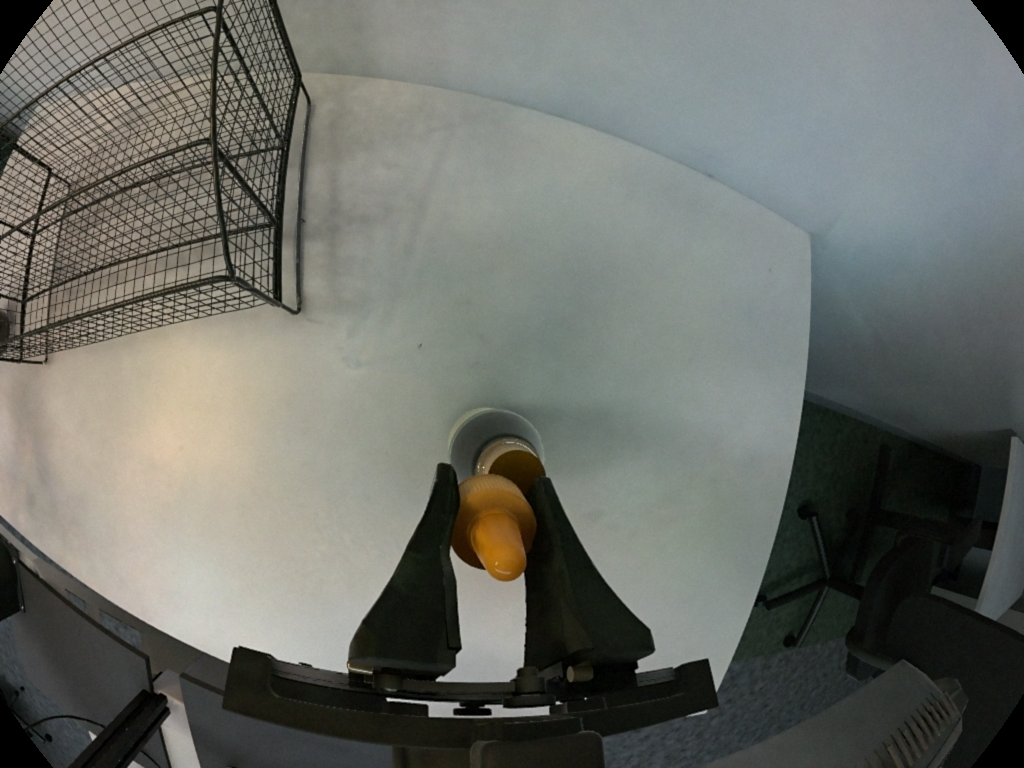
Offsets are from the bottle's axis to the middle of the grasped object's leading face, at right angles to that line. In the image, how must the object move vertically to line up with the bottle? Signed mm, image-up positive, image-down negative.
+9 mm

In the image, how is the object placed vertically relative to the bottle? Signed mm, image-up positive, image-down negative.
-9 mm

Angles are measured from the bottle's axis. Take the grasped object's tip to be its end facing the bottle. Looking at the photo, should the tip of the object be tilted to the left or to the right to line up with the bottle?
To the right.

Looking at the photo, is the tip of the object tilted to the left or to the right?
To the left.

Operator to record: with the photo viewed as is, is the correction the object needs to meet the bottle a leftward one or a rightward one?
Rightward

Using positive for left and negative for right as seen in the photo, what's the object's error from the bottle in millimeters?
+15 mm

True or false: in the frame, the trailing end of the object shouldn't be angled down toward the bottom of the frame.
True
